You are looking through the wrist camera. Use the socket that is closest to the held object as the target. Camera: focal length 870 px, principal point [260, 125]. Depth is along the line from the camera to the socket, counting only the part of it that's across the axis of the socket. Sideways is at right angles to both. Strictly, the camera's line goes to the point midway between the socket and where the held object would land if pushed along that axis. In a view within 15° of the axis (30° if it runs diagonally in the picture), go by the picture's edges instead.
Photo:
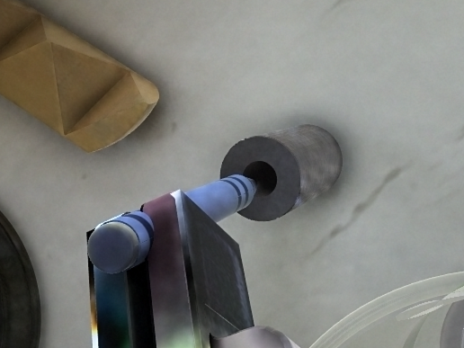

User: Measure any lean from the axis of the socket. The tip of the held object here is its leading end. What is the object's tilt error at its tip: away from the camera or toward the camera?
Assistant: The tip is off by 4° away from the camera.
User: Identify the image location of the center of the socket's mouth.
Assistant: [259, 179]
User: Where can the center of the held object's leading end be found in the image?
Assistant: [250, 185]
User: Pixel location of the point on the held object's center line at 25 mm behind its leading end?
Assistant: [221, 199]
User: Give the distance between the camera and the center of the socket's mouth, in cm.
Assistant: 21.6 cm
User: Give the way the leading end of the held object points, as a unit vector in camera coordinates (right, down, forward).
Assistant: [0.24, -0.04, 0.97]
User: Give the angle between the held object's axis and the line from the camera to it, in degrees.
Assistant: 16
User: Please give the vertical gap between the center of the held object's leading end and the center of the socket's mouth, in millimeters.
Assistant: 7
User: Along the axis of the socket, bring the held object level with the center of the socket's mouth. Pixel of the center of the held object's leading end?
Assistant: [259, 182]
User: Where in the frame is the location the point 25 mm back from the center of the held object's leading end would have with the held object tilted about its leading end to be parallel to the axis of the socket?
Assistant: [213, 201]
